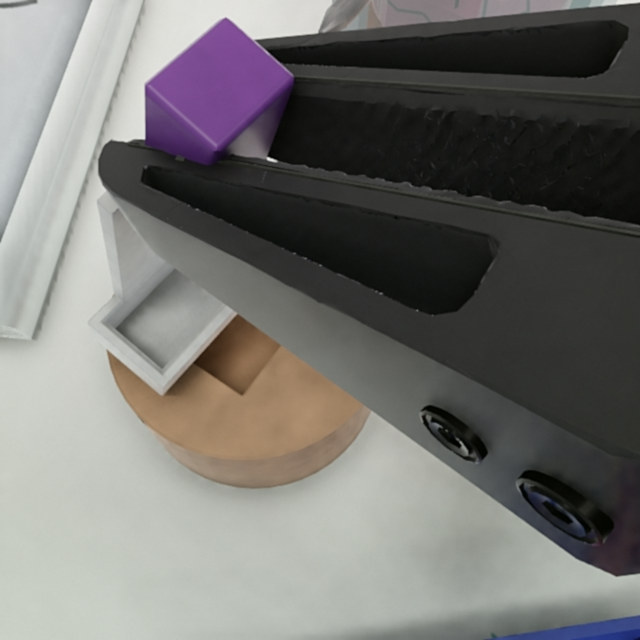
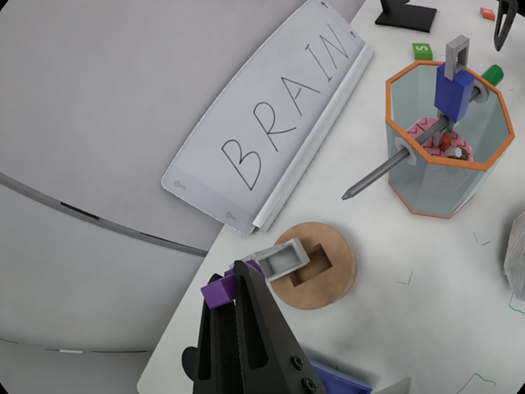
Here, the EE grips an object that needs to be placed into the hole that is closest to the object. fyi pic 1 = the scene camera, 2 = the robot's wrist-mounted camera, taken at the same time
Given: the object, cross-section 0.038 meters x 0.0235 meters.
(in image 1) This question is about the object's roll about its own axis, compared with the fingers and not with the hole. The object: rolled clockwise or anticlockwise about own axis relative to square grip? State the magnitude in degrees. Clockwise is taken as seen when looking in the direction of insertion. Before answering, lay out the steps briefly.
Across its leading end, its midline runs from [145, 283] to [211, 341]
Square in the fingers, that would run from [142, 286] to [214, 338]
So it's rolled about 5° clockwise
Answer: clockwise, 5 deg

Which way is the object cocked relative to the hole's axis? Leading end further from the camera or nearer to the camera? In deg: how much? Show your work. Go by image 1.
Leading end at [178, 312]
50 mm back along its center line: [190, 249]
If it were straight, that would be at [130, 199]
The difference has a component of 56.8 px nearer to the camera
At about 4.36 px/mm, that's 56.8 / 4.36 = 13.0 mm
Its rear end leans asin(13.0 / 50) = 15° that way, so its leading end points further from the camera
Answer: further, 15 deg

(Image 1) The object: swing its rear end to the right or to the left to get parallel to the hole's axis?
left

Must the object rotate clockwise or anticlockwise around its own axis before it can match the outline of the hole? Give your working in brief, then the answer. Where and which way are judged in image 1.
Across its leading end, its midline runs from [145, 283] to [211, 341]
Matched to the hole, that would run from [143, 285] to [213, 339]
So it's rolled about 3° clockwise
Answer: anticlockwise

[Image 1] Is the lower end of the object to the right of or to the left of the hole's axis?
left
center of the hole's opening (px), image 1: [249, 317]
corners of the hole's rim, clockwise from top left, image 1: [255, 246], [324, 288], [242, 396], [170, 347]
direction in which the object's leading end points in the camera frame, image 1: [-0.25, 0.23, 0.94]
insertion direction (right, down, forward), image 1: [-0.01, 0.42, 0.91]
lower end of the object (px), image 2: [285, 258]
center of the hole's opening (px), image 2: [307, 265]
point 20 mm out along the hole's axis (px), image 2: [299, 263]
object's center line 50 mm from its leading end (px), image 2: [263, 270]
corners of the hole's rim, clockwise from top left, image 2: [283, 263], [319, 242], [332, 266], [294, 287]
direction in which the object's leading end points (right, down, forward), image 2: [0.39, 0.10, 0.92]
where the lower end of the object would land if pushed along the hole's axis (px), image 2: [289, 259]
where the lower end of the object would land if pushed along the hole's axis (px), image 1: [185, 327]
